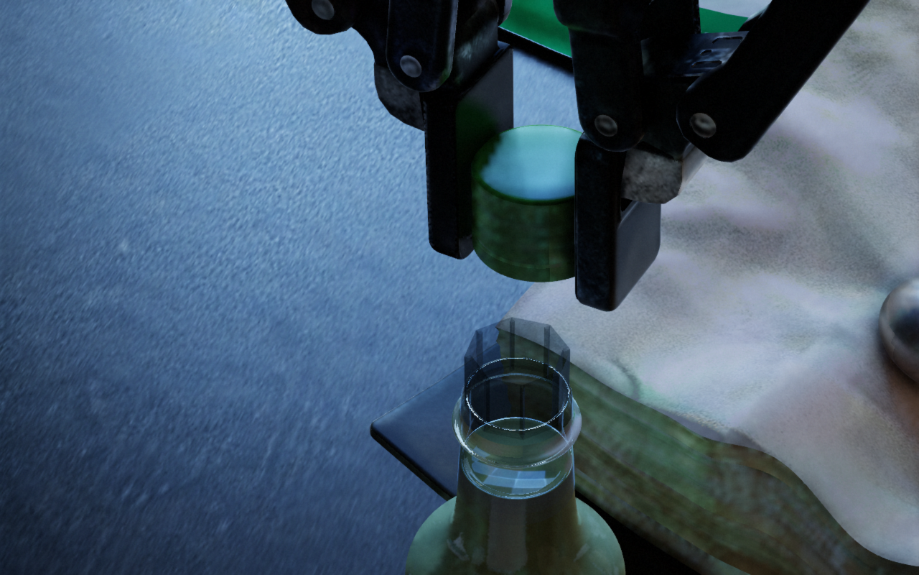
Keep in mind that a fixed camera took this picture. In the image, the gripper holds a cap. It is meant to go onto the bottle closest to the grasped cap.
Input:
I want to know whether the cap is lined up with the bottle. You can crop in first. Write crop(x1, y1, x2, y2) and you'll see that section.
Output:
crop(360, 110, 710, 460)
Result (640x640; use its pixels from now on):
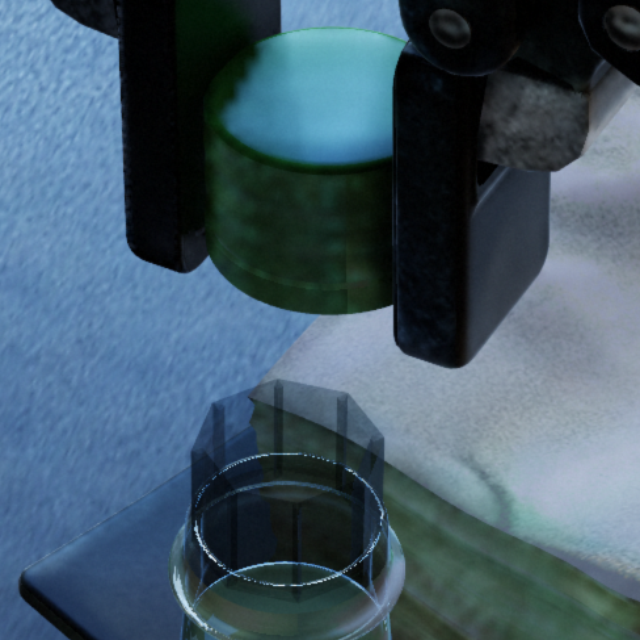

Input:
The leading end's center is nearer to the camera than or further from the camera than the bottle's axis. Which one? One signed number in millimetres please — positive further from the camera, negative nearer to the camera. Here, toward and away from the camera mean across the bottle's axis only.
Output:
-0.8

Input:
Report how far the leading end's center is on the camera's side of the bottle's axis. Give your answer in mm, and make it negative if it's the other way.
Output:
0.8

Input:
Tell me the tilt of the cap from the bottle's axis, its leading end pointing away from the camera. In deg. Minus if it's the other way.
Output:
-4

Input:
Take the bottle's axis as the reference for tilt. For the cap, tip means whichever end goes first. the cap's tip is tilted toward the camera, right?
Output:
yes

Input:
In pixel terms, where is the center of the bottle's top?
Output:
[288, 444]

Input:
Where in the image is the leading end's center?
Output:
[331, 238]

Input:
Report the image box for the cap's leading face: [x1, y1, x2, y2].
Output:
[205, 163, 458, 316]

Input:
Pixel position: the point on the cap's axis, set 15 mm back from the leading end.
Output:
[330, 118]

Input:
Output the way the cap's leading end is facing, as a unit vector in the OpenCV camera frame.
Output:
[0.03, 0.78, 0.62]

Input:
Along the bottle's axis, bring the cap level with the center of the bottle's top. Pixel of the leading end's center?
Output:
[328, 450]
